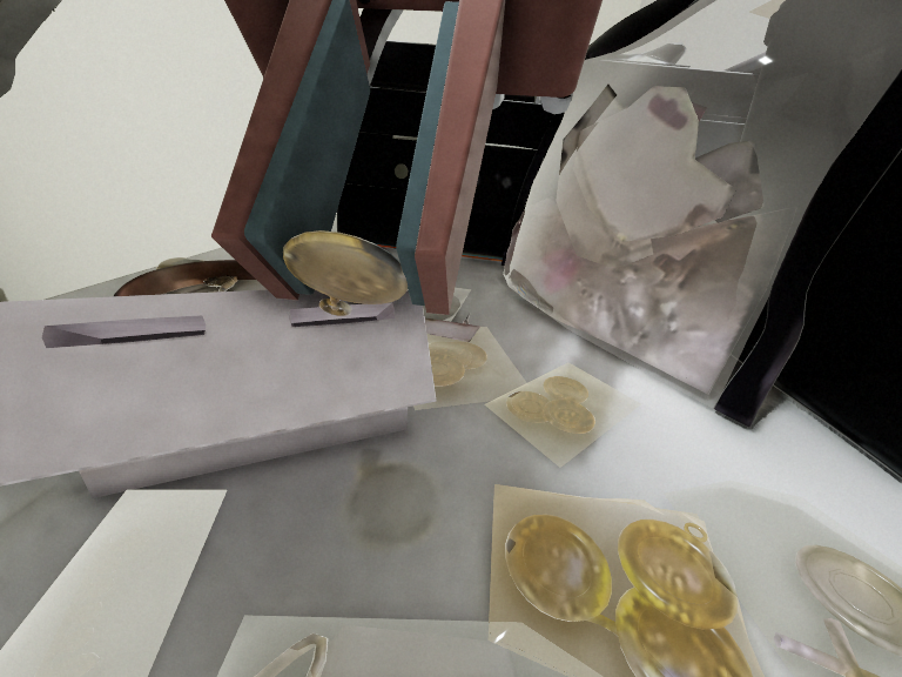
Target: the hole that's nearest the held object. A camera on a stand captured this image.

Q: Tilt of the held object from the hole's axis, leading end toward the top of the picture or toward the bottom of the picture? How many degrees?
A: Down, 9°

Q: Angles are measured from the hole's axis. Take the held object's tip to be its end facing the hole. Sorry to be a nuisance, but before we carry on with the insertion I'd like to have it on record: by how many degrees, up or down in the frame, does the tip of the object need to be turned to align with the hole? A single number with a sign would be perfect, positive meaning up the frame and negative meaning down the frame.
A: +9°

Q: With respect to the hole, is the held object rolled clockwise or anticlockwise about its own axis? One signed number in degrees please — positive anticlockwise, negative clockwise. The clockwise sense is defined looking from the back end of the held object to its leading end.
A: -20

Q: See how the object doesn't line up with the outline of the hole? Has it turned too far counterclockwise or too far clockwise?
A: clockwise

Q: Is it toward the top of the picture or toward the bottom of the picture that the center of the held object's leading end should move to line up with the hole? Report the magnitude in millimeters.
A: 0.0 mm

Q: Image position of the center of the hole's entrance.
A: (345, 314)

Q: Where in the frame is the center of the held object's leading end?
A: (333, 312)

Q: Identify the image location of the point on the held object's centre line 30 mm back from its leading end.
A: (357, 247)

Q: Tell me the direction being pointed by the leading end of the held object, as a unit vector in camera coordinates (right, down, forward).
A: [-0.41, 0.26, 0.87]

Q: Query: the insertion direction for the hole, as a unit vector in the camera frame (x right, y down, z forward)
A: [-0.40, 0.12, 0.91]

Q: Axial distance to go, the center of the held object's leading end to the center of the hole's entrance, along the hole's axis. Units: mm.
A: Unclear when looking along the axis: roughly 0 to 10 mm. A look from the side would settle it.

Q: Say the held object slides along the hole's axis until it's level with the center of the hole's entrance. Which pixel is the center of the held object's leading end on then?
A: (333, 313)

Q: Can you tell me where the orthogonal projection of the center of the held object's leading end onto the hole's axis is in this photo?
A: (345, 313)
